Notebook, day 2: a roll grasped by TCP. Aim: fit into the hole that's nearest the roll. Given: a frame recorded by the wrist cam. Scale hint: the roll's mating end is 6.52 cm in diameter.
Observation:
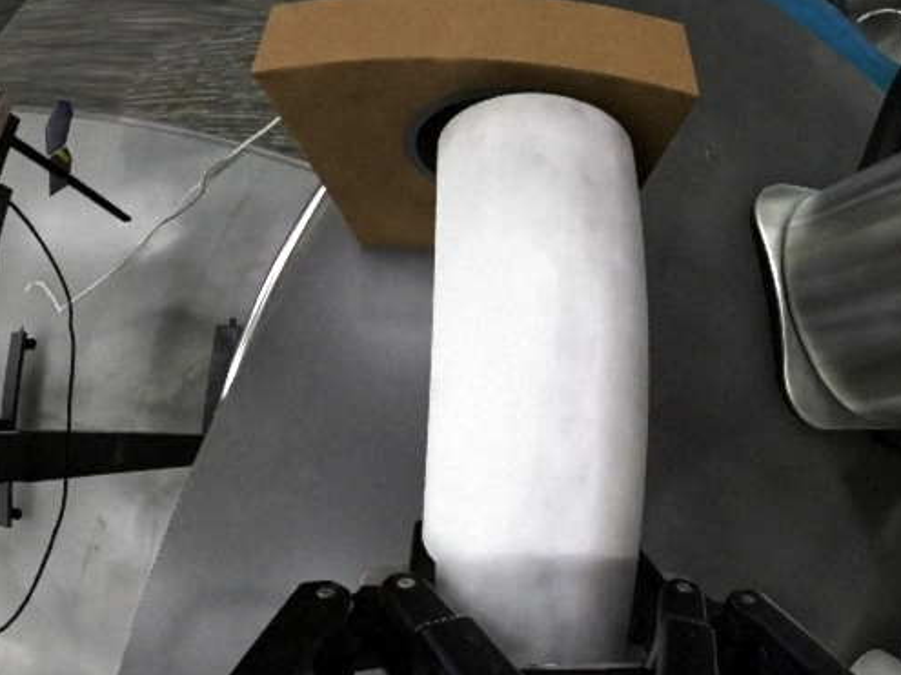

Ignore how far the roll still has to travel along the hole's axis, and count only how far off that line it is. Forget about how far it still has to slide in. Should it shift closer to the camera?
No
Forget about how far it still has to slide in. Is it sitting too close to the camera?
Yes
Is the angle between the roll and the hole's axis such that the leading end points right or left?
Left
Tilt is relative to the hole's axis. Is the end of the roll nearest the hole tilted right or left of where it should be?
left
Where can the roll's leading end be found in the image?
[535, 152]
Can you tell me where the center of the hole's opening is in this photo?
[510, 154]
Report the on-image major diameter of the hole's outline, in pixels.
193 px
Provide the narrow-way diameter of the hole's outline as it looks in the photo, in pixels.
101 px
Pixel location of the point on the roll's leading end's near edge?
[538, 91]
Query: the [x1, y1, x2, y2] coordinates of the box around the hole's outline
[415, 96, 608, 198]
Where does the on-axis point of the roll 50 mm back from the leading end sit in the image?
[539, 284]
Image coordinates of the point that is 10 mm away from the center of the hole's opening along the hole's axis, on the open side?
[510, 176]
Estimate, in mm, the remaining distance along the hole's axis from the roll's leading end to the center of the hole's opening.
7.4 mm
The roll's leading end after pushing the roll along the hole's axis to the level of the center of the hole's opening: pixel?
[535, 135]
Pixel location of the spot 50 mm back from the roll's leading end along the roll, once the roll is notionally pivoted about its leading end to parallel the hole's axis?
[530, 285]
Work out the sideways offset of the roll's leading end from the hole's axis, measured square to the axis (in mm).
15.9 mm
